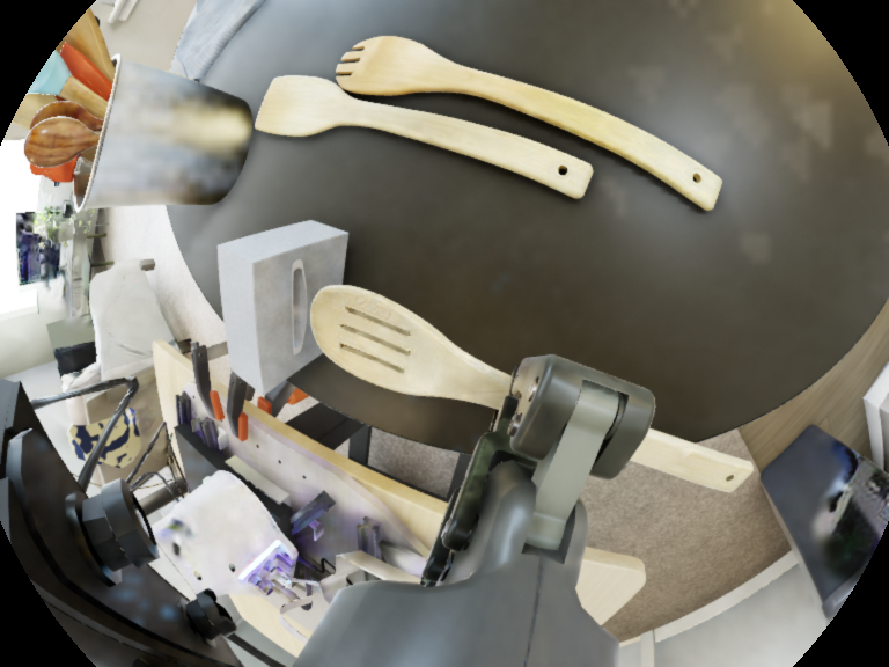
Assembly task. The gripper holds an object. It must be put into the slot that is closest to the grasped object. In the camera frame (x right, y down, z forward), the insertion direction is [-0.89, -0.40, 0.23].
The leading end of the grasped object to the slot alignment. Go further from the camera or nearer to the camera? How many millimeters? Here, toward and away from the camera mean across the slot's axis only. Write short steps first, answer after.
Leading end at (311, 313), slot at (299, 308)
Gap along the axis ≈ 12.9 mm
Pushed straight in, it lands at (296, 305)
Its miss has a component of 4.2 px nearer to the camera
Scale that way ≈ 0.93 px/mm
Offset = 4.2 / 0.93 = 4.5 mm
Answer: 4.5 mm further
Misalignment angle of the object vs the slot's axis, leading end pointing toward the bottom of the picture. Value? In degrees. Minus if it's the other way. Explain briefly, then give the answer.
Leading end at (311, 313)
50 mm back along its center line: (380, 343)
If it were straight, that would be at (376, 347)
The difference has a component of 5.2 px toward the top of the picture
At about 1.8 px/mm, that's 5.2 / 1.8 = 2.9 mm
Its back end leans asin(2.9 / 50) = 3° that way, so its leading end points toward the bottom of the picture
Answer: 3
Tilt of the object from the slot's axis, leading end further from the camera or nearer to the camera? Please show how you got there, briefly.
Leading end at (311, 313)
50 mm back along its center line: (380, 343)
If it were straight, that would be at (376, 347)
The difference has a component of 1.6 px further from the camera
At about 0.68 px/mm, that's 1.6 / 0.68 = 2.4 mm
Its back end leans asin(2.4 / 50) = 3° that way, so its leading end points nearer to the camera
Answer: Nearer
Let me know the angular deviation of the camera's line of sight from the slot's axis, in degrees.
53
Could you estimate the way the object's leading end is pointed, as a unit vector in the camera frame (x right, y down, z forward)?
[-0.92, -0.36, 0.17]
